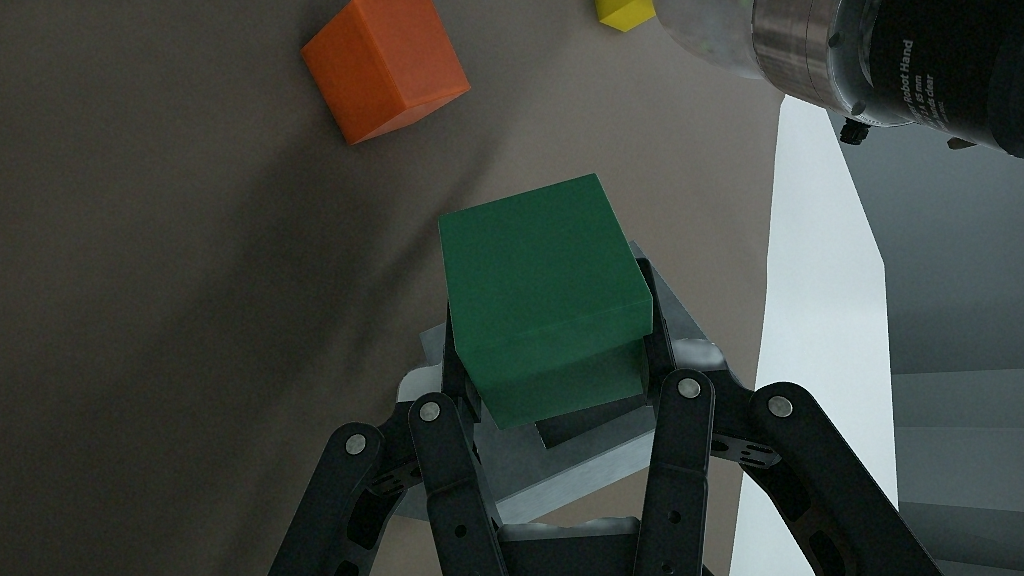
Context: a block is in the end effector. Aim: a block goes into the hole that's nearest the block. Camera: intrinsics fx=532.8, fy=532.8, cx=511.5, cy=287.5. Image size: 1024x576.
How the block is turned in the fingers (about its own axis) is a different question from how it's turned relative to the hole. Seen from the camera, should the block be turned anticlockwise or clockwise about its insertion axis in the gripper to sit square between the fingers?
Clockwise
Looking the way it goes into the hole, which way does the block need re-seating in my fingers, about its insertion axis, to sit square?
Clockwise
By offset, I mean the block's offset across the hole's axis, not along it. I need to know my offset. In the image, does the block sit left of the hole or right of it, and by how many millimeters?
Left of it, 6.9 mm
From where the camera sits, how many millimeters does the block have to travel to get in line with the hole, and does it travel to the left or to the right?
6.9 mm, to the right
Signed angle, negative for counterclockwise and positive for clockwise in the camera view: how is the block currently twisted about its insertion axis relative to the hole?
9.9°
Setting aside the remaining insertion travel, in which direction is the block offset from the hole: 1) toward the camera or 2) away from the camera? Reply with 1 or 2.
1
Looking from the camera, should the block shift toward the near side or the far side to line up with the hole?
Far side
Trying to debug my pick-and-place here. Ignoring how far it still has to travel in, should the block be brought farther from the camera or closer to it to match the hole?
Farther
